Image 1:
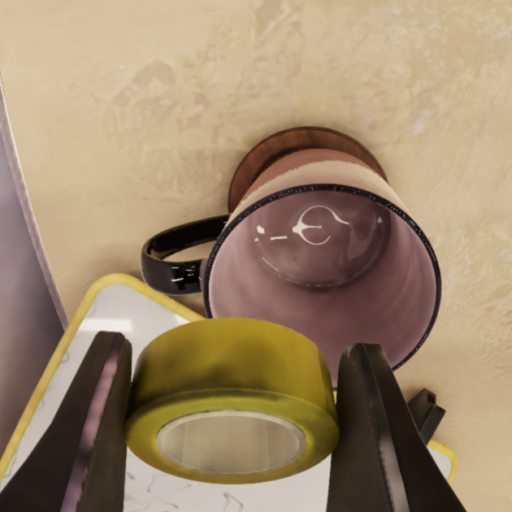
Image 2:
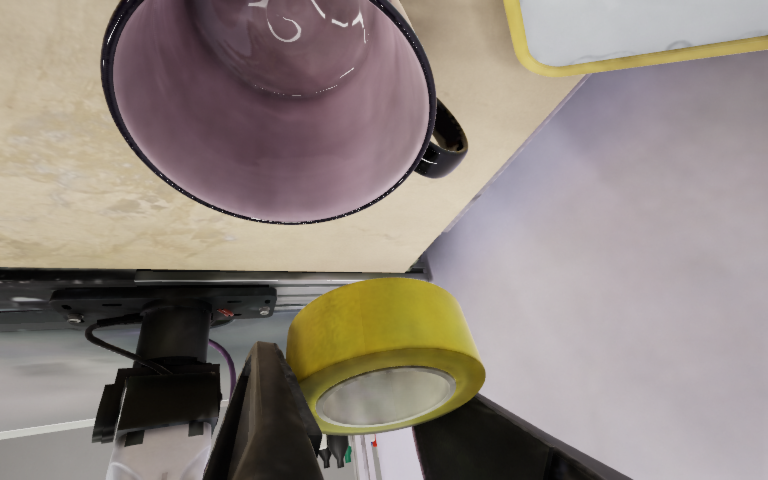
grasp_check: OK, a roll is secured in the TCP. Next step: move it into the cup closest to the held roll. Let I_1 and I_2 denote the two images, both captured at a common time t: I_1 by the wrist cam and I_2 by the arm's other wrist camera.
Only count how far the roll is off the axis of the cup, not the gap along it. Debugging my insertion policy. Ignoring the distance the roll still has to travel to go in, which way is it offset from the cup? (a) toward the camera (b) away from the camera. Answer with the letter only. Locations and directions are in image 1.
a
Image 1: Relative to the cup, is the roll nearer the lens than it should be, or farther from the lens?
Nearer
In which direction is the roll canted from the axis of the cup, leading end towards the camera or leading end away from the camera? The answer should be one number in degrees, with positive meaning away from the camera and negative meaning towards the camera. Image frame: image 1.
-12
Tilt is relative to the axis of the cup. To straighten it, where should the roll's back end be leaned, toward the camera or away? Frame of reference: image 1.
It should be leaned toward the camera.
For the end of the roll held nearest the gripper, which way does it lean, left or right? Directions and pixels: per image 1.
right
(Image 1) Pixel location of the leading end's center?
[232, 383]
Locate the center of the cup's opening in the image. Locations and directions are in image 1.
[322, 303]
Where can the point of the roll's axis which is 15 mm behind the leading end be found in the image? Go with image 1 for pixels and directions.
[231, 438]
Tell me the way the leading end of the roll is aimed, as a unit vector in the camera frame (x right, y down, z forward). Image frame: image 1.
[0.03, -0.64, 0.77]
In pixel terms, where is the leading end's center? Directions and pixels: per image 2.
[377, 333]
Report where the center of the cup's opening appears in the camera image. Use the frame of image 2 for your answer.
[293, 136]
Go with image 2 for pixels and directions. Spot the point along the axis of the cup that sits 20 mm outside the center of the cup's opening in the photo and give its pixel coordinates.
[296, 185]
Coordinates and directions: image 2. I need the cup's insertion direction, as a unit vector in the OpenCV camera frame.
[-0.19, -0.84, 0.51]
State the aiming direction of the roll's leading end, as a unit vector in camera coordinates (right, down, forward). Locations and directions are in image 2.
[-0.15, -0.67, 0.72]
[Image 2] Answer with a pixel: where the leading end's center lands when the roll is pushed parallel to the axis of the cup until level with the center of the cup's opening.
[349, 177]
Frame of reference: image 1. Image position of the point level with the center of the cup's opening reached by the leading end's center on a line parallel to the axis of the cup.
[260, 272]
